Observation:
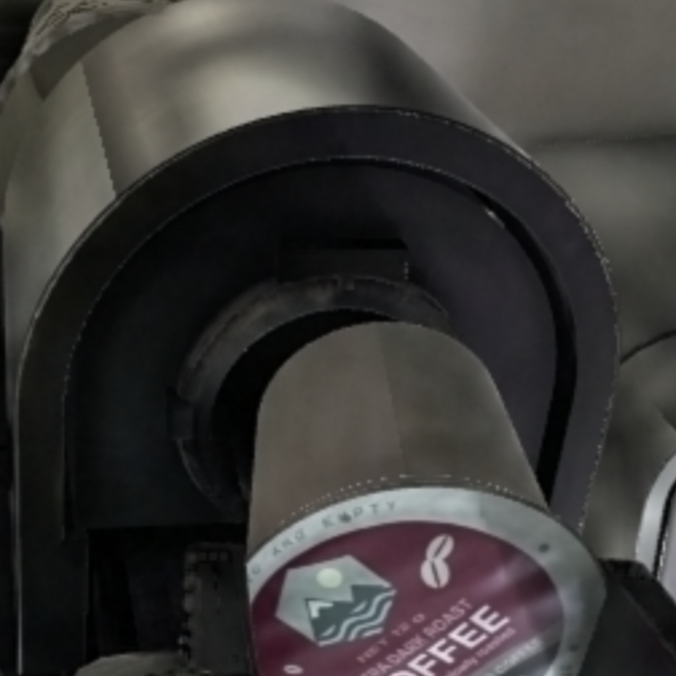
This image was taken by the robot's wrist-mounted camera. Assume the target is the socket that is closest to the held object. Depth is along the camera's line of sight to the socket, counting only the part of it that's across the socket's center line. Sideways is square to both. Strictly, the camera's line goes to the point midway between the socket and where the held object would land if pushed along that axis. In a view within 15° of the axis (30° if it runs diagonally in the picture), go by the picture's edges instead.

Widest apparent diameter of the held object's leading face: 243 px
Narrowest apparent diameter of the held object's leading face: 189 px
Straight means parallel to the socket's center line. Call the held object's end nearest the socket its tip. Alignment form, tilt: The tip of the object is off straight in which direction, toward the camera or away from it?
The tip is off straight by 3° toward the camera.
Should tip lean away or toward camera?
away
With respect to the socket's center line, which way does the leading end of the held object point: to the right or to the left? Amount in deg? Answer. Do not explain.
Right, 11°
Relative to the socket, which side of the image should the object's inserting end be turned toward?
Left
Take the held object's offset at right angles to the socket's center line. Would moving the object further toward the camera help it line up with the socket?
No
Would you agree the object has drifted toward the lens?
Yes
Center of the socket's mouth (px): (331, 420)
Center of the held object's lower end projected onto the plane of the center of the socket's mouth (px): (321, 313)
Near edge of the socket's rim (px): (282, 323)
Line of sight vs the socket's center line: 33°
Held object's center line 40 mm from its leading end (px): (407, 607)
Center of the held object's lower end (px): (377, 420)
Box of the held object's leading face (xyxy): [256, 318, 498, 510]
